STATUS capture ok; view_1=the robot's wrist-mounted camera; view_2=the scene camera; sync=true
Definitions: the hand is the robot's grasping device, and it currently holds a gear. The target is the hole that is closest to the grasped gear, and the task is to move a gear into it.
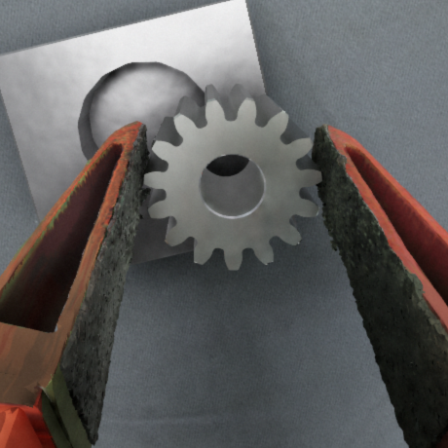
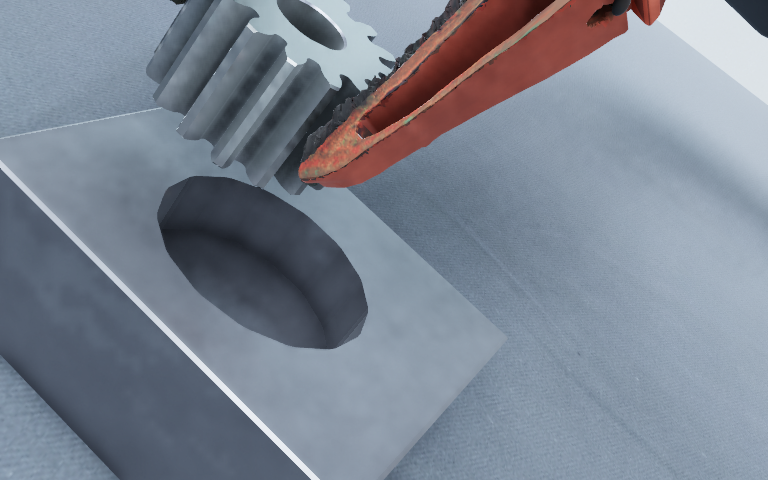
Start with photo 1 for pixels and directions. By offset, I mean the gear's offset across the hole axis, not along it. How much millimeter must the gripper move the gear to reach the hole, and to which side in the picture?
25.1 mm to the left
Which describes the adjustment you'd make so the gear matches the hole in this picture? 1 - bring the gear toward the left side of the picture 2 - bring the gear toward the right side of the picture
1
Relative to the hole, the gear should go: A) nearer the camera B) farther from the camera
A
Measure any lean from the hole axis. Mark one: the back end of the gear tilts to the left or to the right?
left
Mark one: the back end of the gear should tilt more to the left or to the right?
right
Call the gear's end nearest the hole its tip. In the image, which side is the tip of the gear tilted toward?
Right
